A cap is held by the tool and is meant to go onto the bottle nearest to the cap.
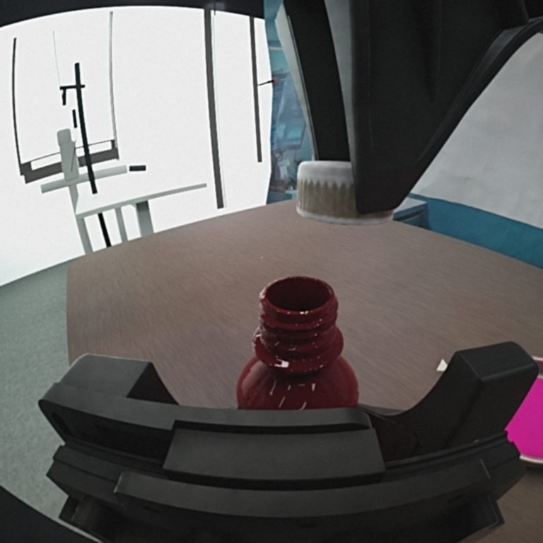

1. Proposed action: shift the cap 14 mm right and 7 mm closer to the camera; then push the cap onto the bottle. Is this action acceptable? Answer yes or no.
No. That move goes the wrong way. Shift the cap 14 mm left and 7 mm closer to the camera. Then slide it straight on.

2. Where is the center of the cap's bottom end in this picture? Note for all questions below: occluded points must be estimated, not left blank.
(345,212)

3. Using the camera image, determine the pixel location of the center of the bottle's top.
(298,292)

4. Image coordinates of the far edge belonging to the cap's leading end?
(341,202)

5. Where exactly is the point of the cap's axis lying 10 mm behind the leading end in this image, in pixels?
(346,180)

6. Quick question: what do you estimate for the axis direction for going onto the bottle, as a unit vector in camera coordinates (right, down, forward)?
[0.05, 0.89, 0.45]

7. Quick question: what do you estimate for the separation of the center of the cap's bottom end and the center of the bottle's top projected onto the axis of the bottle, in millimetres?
25

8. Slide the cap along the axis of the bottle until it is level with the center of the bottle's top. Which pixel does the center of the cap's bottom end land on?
(341,283)

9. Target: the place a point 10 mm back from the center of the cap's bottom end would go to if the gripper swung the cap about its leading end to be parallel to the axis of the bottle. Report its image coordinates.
(345,180)
